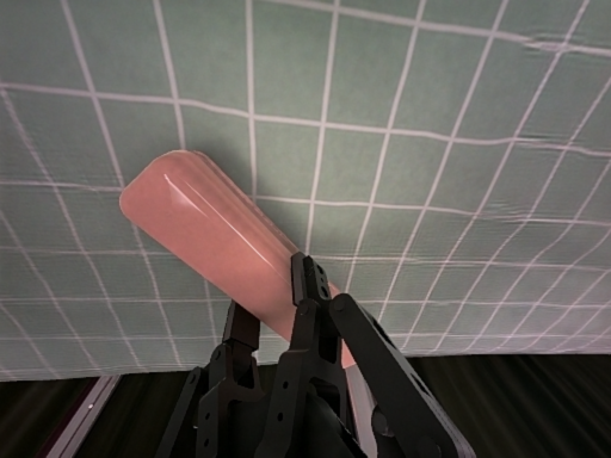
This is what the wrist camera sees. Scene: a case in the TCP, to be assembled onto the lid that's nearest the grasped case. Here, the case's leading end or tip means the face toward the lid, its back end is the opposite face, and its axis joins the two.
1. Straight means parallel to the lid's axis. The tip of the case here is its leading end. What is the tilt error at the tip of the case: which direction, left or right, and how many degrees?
Right, 4°
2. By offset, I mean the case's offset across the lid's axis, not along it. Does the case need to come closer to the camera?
No.
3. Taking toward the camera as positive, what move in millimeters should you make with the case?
-5.5 mm
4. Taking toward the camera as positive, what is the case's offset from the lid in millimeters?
5.5 mm
